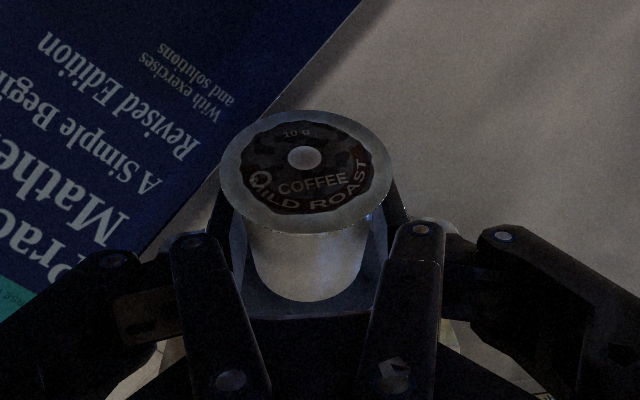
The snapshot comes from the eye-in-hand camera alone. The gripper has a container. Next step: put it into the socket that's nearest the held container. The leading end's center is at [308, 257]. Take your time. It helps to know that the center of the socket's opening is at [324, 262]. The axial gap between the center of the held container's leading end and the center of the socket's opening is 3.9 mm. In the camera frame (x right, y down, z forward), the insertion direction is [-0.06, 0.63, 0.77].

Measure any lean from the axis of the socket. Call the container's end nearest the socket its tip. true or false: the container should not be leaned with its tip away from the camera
false
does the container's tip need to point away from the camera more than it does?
yes
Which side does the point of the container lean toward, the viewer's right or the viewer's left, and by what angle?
The viewer's right, 4°
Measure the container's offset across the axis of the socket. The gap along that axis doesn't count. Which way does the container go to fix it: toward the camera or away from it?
Away from the camera, 1.1 mm.
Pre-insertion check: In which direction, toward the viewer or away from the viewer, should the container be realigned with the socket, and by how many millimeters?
Away from the viewer, 1.1 mm
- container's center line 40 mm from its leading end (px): [306, 178]
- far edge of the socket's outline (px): [329, 211]
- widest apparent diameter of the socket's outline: 131 px
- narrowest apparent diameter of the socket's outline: 110 px
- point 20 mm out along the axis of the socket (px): [328, 228]
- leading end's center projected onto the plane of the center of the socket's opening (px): [307, 263]
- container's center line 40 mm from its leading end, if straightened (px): [314, 181]
